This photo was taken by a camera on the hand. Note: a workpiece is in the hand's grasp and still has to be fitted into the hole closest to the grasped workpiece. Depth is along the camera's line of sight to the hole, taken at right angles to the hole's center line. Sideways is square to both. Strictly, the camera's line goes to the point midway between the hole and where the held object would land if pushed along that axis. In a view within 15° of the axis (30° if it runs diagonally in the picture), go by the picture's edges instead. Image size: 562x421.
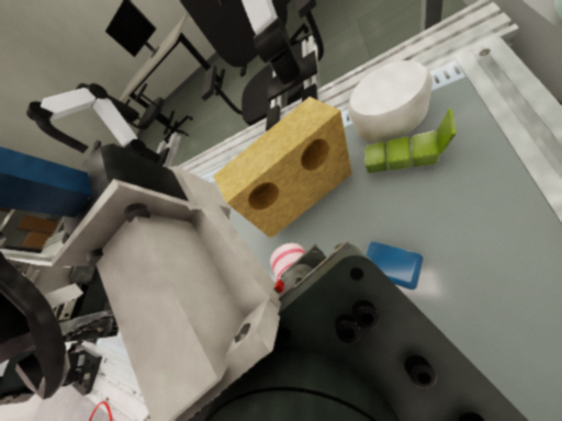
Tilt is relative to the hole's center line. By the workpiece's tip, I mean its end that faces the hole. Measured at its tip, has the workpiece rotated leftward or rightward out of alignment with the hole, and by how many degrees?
Rightward, 5°
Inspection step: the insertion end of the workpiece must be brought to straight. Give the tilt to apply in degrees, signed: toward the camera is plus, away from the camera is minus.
14°
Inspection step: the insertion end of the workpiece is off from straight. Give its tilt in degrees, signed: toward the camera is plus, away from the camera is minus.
-14°
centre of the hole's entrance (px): (264, 196)
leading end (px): (286, 255)
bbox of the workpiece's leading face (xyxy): [270, 242, 302, 267]
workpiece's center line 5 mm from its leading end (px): (288, 259)
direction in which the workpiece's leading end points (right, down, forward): [-0.31, -0.52, 0.79]
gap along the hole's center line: 75 mm
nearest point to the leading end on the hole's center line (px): (299, 244)
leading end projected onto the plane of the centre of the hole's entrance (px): (254, 205)
